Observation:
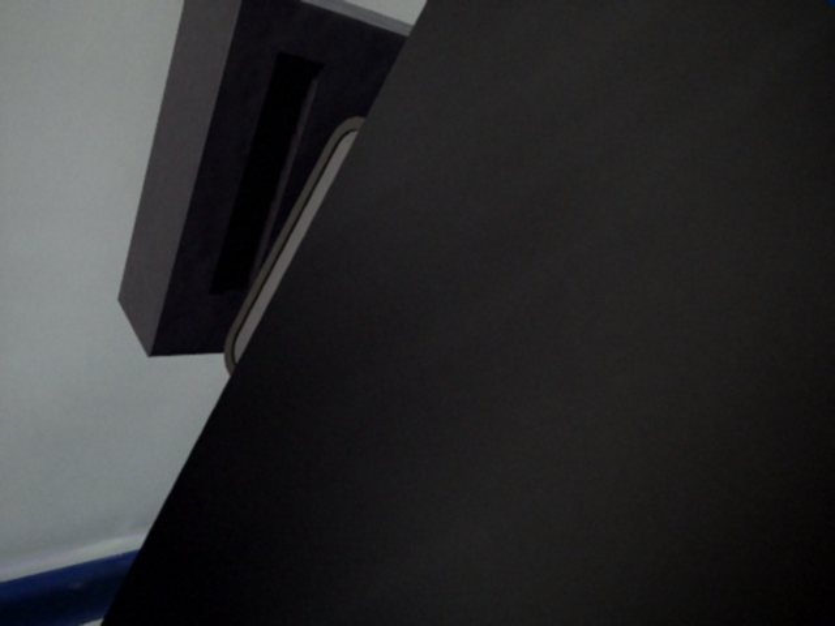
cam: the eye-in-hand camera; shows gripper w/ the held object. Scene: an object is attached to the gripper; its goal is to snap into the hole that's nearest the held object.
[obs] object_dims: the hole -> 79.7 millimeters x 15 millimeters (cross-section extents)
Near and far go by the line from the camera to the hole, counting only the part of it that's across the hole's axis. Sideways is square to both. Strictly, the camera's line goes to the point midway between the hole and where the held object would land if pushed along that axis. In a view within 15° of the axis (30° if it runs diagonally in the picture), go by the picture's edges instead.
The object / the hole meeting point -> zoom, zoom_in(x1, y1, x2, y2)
zoom_in(40, 0, 500, 460)
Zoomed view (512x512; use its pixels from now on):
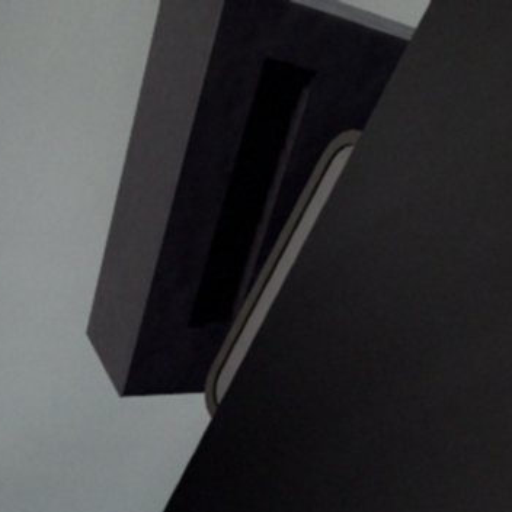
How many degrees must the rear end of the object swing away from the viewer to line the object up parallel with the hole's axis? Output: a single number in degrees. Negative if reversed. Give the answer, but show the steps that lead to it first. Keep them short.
If it were straight, the object would be seen about 41° from end-on
It's seen about 41° from end-on
Its rear end leans 41 - 41 = 0°
=> 0
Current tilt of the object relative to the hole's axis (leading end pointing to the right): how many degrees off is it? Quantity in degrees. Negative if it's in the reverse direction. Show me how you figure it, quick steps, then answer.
Leading end at (283, 270)
10 mm back along its center line: (304, 289)
If it were straight, that would be at (302, 291)
The difference has a component of 3.0 px to the right
At about 4.29 px/mm, that's 3.0 / 4.29 = 0.7 mm
Its rear end leans asin(0.7 / 10) = 4° that way, so its leading end points to the left
=> -4
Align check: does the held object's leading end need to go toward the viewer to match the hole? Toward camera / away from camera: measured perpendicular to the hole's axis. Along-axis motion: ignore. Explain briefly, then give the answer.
Leading end at (283, 270), hole at (248, 206)
Gap along the axis ≈ 35.1 mm
Pushed straight in, it lands at (224, 204)
Its miss has a component of 17.0 px toward the viewer
Scale that way ≈ 3.11 px/mm
Offset = 17.0 / 3.11 = 5.5 mm
=> No
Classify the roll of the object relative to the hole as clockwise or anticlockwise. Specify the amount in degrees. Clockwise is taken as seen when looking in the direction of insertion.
Clockwise, 14 deg
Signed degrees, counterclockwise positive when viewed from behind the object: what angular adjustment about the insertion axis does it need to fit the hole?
+14
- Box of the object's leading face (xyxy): [202, 135, 366, 389]
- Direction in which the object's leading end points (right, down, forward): [-0.60, -0.51, 0.62]
